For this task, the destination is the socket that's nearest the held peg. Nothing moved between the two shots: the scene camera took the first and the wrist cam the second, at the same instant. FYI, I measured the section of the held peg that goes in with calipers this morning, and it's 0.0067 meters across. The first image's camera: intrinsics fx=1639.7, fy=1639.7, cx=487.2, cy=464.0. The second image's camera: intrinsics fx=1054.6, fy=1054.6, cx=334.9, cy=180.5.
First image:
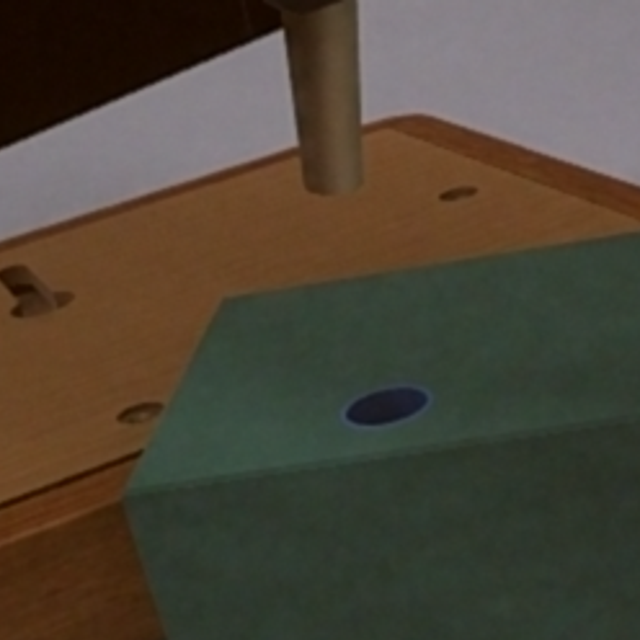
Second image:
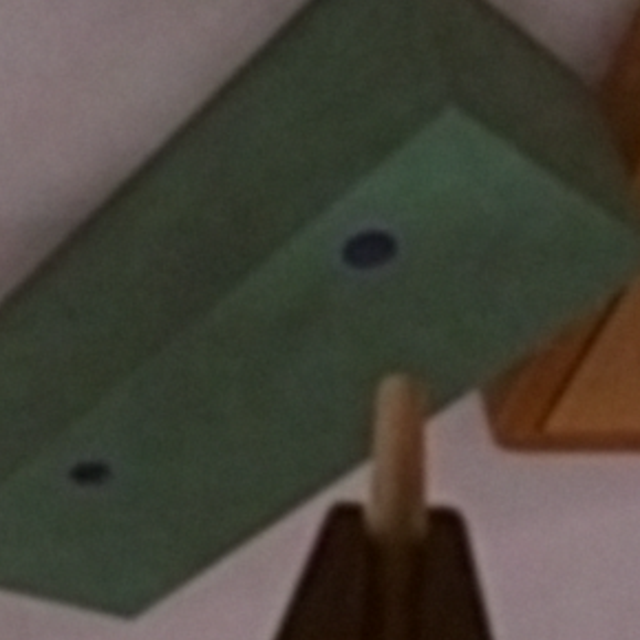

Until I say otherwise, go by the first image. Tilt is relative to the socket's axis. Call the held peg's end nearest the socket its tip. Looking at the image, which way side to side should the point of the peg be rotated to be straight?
Right
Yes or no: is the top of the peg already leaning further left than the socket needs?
no
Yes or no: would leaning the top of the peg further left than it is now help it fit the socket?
yes
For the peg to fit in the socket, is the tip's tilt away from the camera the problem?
Yes
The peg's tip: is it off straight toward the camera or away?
Away, by 10°.
